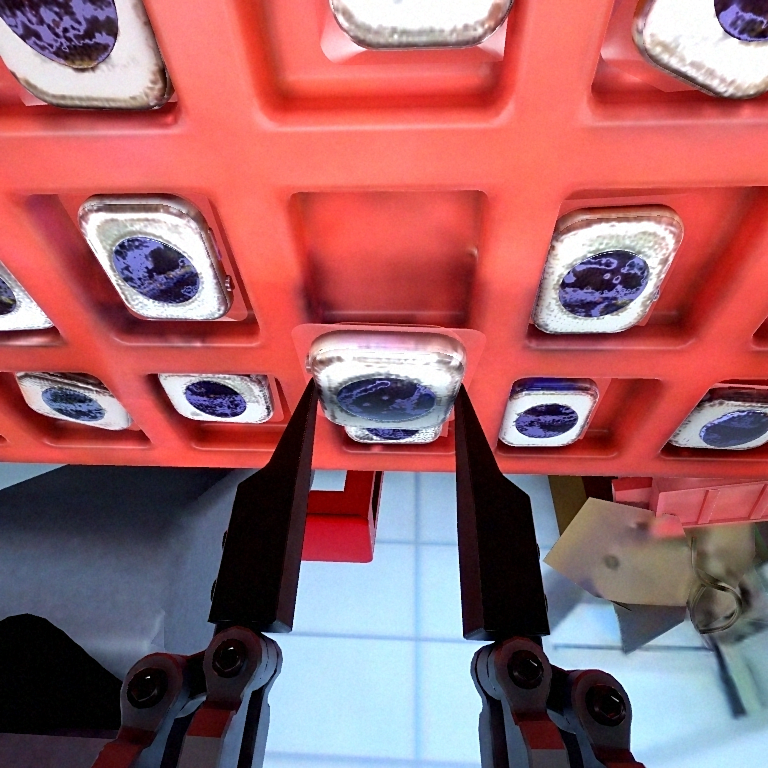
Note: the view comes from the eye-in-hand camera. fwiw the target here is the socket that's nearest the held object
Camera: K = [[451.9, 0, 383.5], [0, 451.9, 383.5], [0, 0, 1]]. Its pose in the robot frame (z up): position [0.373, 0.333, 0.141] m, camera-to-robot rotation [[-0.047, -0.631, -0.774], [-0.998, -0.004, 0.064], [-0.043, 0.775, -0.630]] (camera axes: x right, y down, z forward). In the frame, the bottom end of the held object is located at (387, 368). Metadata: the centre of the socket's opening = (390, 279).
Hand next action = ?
Tilt the held object's tail end 11° toward the viewer, pivoting on its leading end. Twist it 4° anticlockwise, as seen from its tail end. Shift the held object 5.9 mm toward the viewer. Then slide it straight in.
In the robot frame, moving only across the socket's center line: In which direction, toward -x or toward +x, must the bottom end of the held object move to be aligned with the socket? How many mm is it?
5.9 mm +x
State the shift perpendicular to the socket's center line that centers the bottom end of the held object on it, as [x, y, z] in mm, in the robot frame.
[5.9, 0.2, 0.0]
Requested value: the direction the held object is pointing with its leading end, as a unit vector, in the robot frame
[0.20, 0.00, -0.98]
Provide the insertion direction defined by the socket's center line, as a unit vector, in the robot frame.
[0.00, 0.00, -1.00]
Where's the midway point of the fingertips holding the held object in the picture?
(387, 381)
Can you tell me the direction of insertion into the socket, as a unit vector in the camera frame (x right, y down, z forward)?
[0.04, -0.78, 0.63]
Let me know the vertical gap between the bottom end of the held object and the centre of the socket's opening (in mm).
30.9
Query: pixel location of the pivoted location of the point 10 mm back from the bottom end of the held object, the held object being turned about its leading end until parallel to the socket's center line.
(386, 397)
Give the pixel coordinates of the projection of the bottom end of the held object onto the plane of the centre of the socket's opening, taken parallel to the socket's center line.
(391, 295)
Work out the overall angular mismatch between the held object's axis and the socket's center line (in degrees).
11
